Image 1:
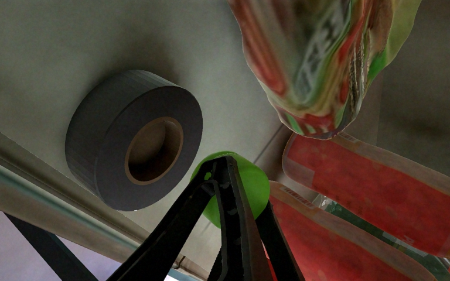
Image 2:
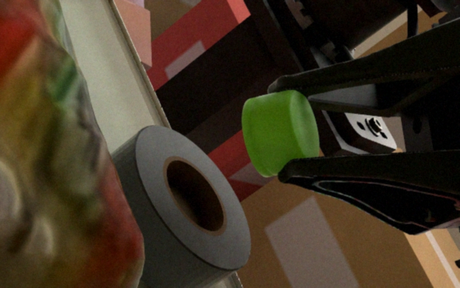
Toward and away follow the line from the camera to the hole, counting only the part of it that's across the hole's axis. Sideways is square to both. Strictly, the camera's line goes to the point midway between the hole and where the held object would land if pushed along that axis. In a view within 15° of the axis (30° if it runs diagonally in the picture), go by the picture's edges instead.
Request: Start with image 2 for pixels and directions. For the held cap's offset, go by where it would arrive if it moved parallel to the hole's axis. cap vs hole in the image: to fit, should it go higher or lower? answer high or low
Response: low
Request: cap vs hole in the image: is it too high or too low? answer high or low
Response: high
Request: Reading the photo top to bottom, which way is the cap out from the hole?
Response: Toward the top
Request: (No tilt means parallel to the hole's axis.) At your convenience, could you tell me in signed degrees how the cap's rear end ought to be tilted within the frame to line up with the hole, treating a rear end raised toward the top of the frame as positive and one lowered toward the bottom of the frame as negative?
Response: +21°
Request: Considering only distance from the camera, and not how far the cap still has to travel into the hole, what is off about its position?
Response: It is too close to the camera
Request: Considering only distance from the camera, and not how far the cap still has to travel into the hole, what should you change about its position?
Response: Move it farther from the camera
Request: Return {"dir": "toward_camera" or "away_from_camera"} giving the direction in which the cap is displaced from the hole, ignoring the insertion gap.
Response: {"dir": "toward_camera"}
